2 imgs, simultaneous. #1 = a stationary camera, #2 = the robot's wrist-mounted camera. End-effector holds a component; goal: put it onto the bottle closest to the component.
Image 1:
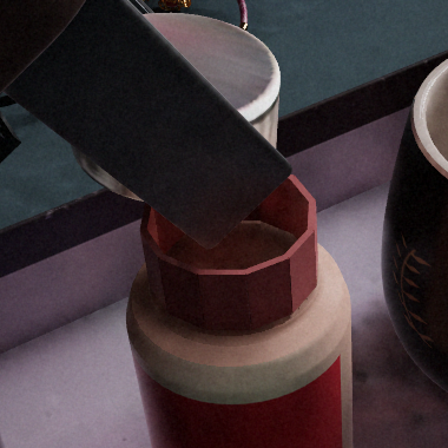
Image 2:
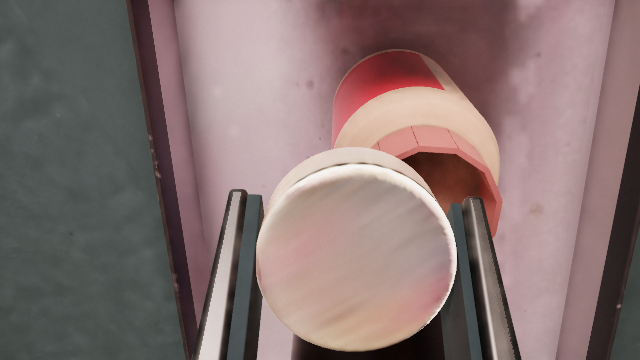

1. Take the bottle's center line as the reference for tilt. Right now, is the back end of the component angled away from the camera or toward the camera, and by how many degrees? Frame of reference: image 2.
Toward the camera, 6 degrees
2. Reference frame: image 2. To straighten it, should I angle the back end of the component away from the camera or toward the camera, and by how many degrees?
Away from the camera, 6 degrees
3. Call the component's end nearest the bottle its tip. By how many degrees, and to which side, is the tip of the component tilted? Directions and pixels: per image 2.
2° to the left
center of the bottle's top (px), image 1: (228, 215)
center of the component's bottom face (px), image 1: (174, 145)
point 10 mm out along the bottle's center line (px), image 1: (224, 176)
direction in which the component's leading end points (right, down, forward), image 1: [-0.11, 0.72, 0.69]
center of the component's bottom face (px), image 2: (351, 230)
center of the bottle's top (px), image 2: (428, 213)
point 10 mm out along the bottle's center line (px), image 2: (435, 233)
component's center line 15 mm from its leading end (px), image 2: (354, 258)
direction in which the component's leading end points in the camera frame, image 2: [0.01, -0.29, 0.96]
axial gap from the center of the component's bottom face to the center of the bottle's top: 6 mm
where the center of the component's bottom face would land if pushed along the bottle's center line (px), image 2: (351, 218)
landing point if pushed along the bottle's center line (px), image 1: (178, 168)
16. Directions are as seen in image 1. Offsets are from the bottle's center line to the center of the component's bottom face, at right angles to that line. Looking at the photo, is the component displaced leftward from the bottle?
Yes
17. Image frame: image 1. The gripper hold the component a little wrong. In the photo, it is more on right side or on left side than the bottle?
Left side
